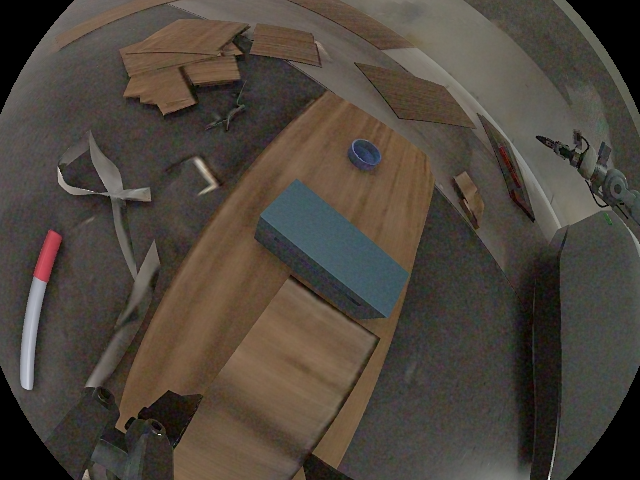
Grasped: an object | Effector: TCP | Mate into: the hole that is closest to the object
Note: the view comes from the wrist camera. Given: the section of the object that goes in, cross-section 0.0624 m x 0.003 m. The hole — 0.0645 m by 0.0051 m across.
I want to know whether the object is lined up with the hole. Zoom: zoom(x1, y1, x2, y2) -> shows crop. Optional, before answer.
zoom(220, 150, 550, 480)
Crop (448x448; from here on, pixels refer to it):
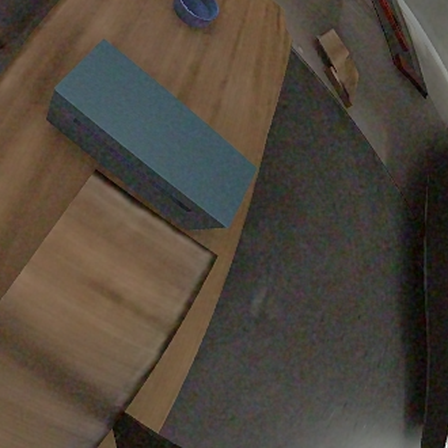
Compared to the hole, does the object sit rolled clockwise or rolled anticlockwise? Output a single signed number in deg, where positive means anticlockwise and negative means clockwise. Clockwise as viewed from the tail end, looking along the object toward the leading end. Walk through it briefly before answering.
Across its leading end, its midline runs from (95, 169) to (216, 255)
Matched to the hole, that would run from (96, 168) to (214, 255)
So it's rolled about 3° anticlockwise
So: 3
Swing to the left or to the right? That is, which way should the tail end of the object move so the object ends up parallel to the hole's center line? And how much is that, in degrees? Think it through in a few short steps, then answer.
Leading end at (158, 216)
50 mm back along its center line: (89, 323)
If it were straight, that would be at (87, 322)
The difference has a component of 2.6 px to the right
At about 2.74 px/mm, that's 2.6 / 2.74 = 0.9 mm
Its tail end leans asin(0.9 / 50) = 1° that way, so its leading end points to the left
So: left, 1 degree
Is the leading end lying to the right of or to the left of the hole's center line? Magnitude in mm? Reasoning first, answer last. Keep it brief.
Leading end at (158, 216), hole at (133, 167)
Gap along the axis ≈ 12.7 mm
Pushed straight in, it lands at (174, 190)
Its miss has a component of 47.3 px to the right
Scale that way ≈ 2.4 px/mm
Offset = 47.3 / 2.4 = 19.7 mm
So: right, 19.7 mm
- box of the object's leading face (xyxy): [94, 168, 218, 255]
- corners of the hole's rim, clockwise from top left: (74, 117), (192, 211), (186, 212), (72, 121)
